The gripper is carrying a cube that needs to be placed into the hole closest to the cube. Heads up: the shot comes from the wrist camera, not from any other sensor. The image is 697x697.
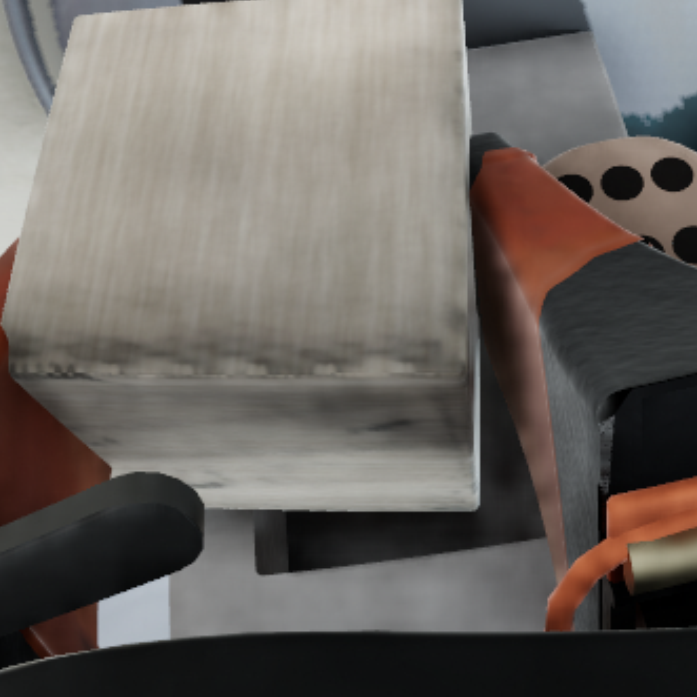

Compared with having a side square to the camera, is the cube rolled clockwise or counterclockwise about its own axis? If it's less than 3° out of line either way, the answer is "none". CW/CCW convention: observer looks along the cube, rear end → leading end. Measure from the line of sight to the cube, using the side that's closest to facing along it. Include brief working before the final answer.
Across its leading end, its midline runs from (155, 350) to (479, 346)
Square to the camera, that would run from (160, 410) to (464, 287)
So it's rolled about 24° clockwise
Answer: clockwise

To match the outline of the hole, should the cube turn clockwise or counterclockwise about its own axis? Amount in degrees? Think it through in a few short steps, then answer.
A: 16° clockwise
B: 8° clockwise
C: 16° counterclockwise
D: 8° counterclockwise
Across its leading end, its midline runs from (155, 350) to (479, 346)
Matched to the hole, that would run from (154, 371) to (477, 325)
So it's rolled about 8° clockwise
Answer: D

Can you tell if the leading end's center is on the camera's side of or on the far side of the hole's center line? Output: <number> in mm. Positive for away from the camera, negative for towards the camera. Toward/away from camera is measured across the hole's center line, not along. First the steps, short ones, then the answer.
Leading end at (312, 349), hole at (421, 384)
Gap along the axis ≈ 4.3 mm
Pushed straight in, it lands at (318, 363)
Its miss has a component of 49.1 px away from the camera
Scale that way ≈ 5.99 px/mm
Offset = 49.1 / 5.99 = 8.2 mm
Answer: 8.2

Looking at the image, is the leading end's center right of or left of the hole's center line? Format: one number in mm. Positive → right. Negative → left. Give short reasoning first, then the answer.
Leading end at (312, 349), hole at (421, 384)
Gap along the axis ≈ 4.3 mm
Pushed straight in, it lands at (318, 363)
Its miss has a component of 93.1 px left
Scale that way ≈ 6.84 px/mm
Offset = 93.1 / 6.84 = 13.6 mm
Answer: -13.6

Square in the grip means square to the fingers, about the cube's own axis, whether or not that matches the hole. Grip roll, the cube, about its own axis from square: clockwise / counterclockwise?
clockwise

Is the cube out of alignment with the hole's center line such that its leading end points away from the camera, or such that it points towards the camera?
away
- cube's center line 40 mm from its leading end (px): (253, 202)
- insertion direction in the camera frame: [0.18, 0.57, 0.80]
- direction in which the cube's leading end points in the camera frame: [0.17, 0.50, 0.85]
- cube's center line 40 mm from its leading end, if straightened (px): (249, 180)
